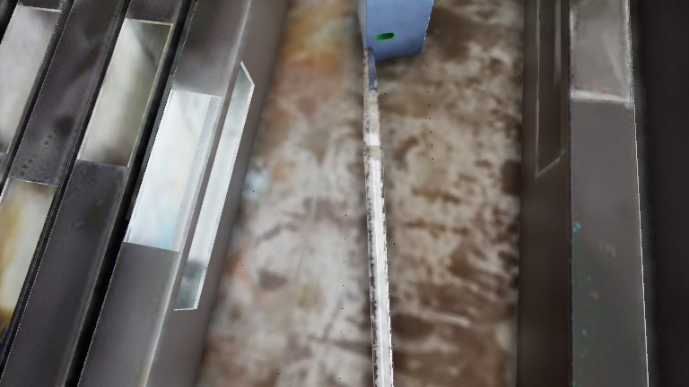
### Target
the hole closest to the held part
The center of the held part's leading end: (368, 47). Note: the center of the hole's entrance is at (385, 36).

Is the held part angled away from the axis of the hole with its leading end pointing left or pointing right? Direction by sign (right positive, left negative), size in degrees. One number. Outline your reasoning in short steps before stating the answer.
Leading end at (368, 47)
50 mm back along its center line: (374, 166)
If it were straight, that would be at (389, 169)
The difference has a component of 14.3 px left
At about 2.87 px/mm, that's 14.3 / 2.87 = 5.0 mm
Its tail end leans asin(5.0 / 50) = 6° that way, so its leading end points right
Answer: 6

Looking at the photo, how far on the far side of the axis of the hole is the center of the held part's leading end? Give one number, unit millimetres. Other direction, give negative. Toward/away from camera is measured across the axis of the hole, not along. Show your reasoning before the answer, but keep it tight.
Leading end at (368, 47), hole at (385, 36)
Gap along the axis ≈ 2.3 mm
Pushed straight in, it lands at (367, 42)
Its miss has a component of 1.8 px to the far side
Scale that way ≈ 1.55 px/mm
Offset = 1.8 / 1.55 = 1.2 mm
Answer: 1.2

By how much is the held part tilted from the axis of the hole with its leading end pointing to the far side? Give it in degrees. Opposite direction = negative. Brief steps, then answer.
If it were straight, the held part would be seen about 57° from end-on
It's seen about 51° from end-on
Its tail end leans 57 - 51 = 6° to the near side, so its leading end points to the far side
Answer: 6

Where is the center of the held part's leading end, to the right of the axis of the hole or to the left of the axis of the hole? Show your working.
Leading end at (368, 47), hole at (385, 36)
Gap along the axis ≈ 2.3 mm
Pushed straight in, it lands at (367, 42)
Its miss has a component of 18.5 px left
Scale that way ≈ 2.63 px/mm
Offset = 18.5 / 2.63 = 7.0 mm
Answer: left
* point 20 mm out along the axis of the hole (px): (394, 82)
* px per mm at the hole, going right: 2.7
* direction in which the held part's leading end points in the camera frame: [-0.02, -0.94, 0.34]
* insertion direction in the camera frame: [-0.13, -0.96, 0.26]
